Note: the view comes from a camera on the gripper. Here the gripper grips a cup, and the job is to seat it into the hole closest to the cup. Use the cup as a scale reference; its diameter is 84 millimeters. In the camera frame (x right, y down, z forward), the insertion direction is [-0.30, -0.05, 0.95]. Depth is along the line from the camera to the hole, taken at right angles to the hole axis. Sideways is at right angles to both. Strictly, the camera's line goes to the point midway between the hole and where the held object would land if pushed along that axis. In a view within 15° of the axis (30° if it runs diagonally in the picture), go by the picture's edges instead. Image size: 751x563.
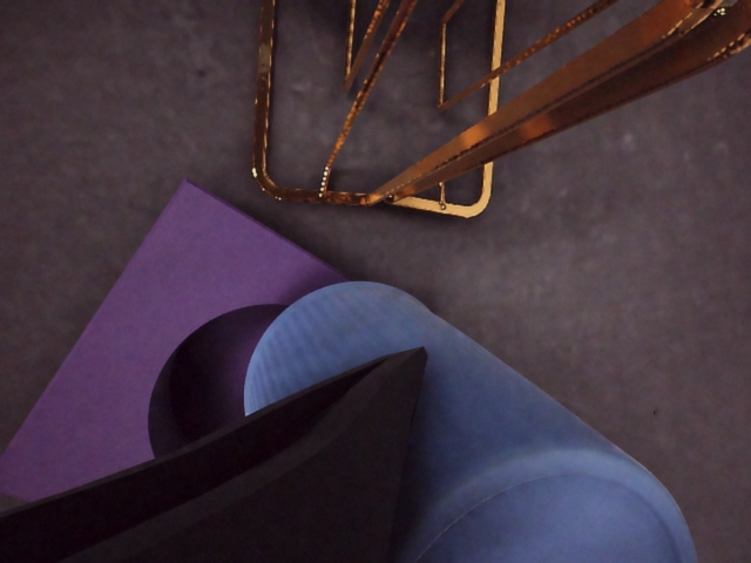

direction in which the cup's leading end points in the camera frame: [-0.26, -0.07, 0.96]
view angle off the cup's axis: 23°
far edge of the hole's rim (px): [310, 501]
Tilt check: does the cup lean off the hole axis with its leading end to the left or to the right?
right
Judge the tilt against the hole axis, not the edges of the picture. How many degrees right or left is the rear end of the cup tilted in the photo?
2° left.
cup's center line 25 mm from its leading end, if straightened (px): [376, 411]
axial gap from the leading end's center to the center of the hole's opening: 11.6 mm
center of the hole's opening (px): [269, 411]
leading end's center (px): [357, 388]
